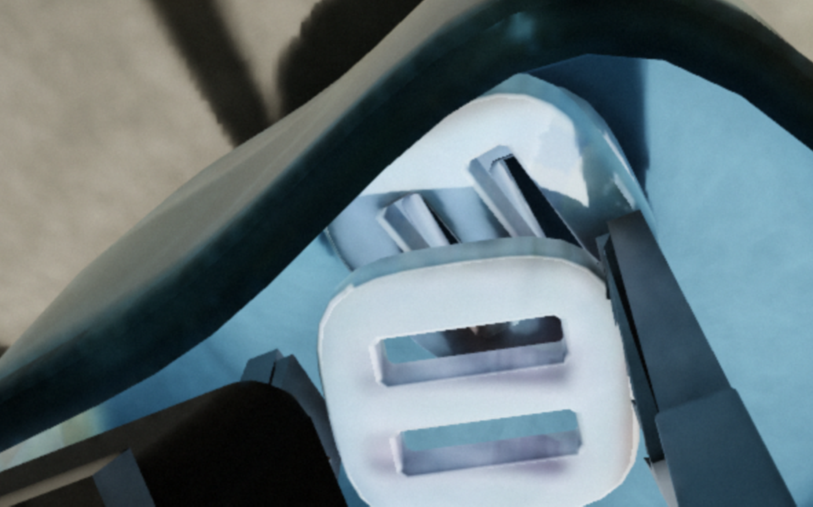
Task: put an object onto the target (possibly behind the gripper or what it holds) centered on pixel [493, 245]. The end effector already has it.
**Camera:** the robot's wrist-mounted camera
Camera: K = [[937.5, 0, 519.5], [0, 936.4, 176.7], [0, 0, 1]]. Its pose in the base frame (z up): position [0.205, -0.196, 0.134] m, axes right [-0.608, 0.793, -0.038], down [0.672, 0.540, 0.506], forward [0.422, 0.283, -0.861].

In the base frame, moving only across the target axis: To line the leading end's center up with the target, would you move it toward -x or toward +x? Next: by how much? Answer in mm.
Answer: -x, 14.4 mm
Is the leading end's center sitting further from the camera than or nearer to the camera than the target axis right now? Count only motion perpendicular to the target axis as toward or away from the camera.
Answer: further
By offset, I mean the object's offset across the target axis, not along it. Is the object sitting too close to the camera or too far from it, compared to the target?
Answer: Too far
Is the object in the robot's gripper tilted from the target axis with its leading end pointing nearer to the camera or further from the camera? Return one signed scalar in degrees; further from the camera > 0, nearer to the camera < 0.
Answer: +14
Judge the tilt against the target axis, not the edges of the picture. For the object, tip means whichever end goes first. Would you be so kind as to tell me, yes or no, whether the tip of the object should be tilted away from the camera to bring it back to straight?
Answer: No
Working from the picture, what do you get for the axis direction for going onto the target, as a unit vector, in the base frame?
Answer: [0.00, 0.00, -1.00]
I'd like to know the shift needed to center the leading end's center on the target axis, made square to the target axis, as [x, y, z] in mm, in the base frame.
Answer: [-14.4, -9.3, 0.0]
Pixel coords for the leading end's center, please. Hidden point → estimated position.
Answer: x=481, y=374
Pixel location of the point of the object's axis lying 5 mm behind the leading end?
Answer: x=479, y=393
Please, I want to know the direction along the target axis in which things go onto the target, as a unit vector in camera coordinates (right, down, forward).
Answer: [0.04, -0.51, 0.86]
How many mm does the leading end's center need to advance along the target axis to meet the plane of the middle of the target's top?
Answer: 5.8 mm
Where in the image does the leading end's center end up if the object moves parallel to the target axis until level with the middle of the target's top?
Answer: x=484, y=346
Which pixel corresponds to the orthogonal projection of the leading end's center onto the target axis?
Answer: x=490, y=271
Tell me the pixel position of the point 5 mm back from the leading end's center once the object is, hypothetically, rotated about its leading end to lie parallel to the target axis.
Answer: x=479, y=401
